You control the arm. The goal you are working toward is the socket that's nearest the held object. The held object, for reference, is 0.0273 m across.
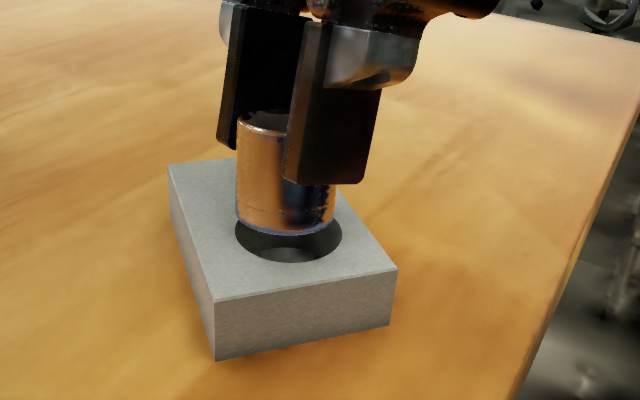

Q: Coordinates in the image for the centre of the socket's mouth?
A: (288, 230)
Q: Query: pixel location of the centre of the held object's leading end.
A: (284, 218)
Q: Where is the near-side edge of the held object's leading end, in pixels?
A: (283, 238)
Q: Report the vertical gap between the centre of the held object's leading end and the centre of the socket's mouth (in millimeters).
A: 5 mm
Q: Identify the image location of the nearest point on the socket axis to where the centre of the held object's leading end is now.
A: (289, 217)
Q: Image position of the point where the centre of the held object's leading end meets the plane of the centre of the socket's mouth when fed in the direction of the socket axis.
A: (283, 232)
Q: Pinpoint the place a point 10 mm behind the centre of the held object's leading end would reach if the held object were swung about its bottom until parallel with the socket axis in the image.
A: (285, 187)
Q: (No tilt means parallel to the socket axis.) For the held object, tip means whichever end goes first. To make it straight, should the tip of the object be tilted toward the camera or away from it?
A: The tip should be tilted 11° away from the camera.
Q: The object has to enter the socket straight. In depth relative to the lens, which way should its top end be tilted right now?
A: Toward the lens
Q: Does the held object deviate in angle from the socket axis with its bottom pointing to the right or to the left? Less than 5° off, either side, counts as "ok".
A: ok
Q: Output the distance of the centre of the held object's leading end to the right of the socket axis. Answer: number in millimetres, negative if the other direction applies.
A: -1
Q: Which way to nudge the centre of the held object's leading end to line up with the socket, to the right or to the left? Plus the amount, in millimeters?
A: right, 1 mm
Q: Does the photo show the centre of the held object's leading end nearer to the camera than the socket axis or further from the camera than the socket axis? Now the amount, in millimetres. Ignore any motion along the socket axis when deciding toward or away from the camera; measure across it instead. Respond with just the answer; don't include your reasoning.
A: nearer, 1 mm
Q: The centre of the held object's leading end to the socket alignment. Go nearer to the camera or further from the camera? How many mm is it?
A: further, 1 mm
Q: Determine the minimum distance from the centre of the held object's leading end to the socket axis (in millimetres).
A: 2 mm
